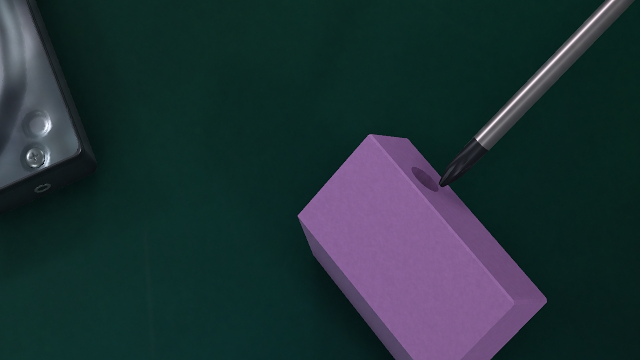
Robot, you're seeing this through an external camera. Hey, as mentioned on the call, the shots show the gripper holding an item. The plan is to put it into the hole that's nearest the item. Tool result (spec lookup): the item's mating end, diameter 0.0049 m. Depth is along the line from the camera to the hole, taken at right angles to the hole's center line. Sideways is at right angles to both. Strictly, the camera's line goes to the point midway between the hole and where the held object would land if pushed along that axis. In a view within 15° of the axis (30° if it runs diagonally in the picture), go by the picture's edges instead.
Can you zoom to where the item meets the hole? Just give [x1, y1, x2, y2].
[400, 120, 520, 240]
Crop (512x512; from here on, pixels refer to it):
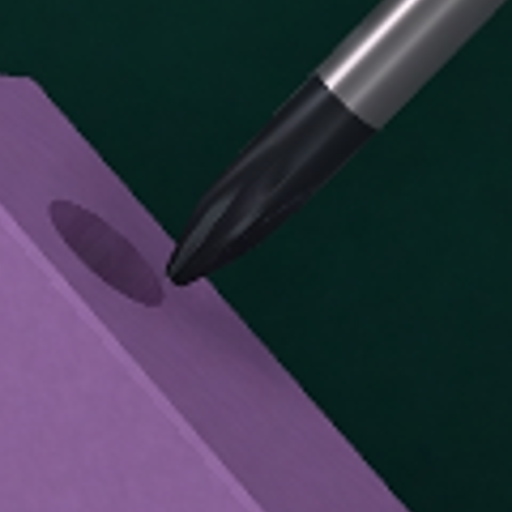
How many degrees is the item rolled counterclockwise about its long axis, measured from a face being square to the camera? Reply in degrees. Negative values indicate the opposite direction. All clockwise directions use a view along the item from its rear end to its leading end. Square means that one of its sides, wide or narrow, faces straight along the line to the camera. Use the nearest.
-21
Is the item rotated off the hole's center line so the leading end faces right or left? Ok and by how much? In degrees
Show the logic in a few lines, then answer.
Leading end at (172, 280)
10 mm back along its center line: (298, 152)
If it were straight, that would be at (290, 151)
The difference has a component of 6.6 px right
At about 18.3 px/mm, that's 6.6 / 18.3 = 0.4 mm
Its rear end leans asin(0.4 / 10) = 2° that way, so its leading end points left
So: Left, 2°
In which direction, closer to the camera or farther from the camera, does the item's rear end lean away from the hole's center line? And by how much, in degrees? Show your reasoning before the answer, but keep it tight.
If it were straight, the item would be seen about 72° from end-on
It's seen about 79° from end-on
Its rear end leans 79 - 72 = 7° farther from the camera, so its leading end points closer to the camera
So: Farther, 7°
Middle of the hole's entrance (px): (106, 252)
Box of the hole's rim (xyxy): [48, 199, 164, 306]
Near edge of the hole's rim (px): (90, 270)
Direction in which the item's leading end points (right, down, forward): [-0.67, 0.70, 0.24]
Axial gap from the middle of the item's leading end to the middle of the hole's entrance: 0.9 mm
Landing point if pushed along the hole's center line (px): (163, 290)
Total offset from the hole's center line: 4.1 mm
